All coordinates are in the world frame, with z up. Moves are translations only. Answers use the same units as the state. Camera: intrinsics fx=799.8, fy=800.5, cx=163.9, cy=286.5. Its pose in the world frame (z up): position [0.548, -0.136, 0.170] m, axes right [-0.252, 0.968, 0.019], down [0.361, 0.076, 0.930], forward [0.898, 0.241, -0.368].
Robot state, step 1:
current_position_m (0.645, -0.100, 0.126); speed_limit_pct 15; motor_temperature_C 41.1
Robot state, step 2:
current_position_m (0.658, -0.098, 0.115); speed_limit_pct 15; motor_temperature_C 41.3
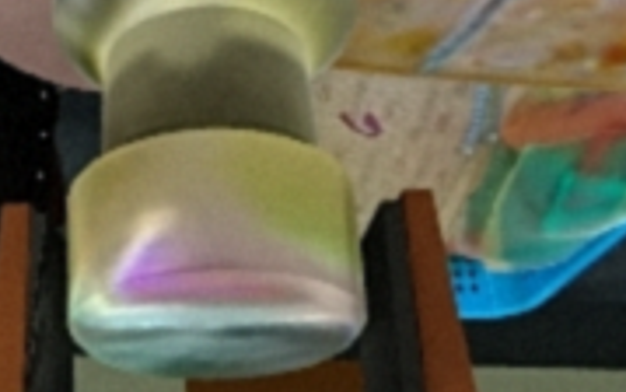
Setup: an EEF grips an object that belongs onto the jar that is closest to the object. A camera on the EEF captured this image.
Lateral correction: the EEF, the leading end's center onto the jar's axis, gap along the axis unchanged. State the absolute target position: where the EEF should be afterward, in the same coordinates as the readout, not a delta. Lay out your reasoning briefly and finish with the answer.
Now at (0.658, -0.098, 0.115)
Move by (0.005, 0.002, 0.000)
x: 0.658 + 0.005 = 0.663
y: -0.098 + 0.002 = -0.096
z: 0.115 + 0.000 = 0.115
Answer: (0.663, -0.096, 0.115)

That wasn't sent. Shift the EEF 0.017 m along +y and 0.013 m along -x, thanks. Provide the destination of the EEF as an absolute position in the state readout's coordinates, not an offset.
(0.645, -0.081, 0.115)

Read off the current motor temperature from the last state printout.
41.3 C

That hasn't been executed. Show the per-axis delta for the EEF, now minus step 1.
(0.013, 0.002, -0.011)
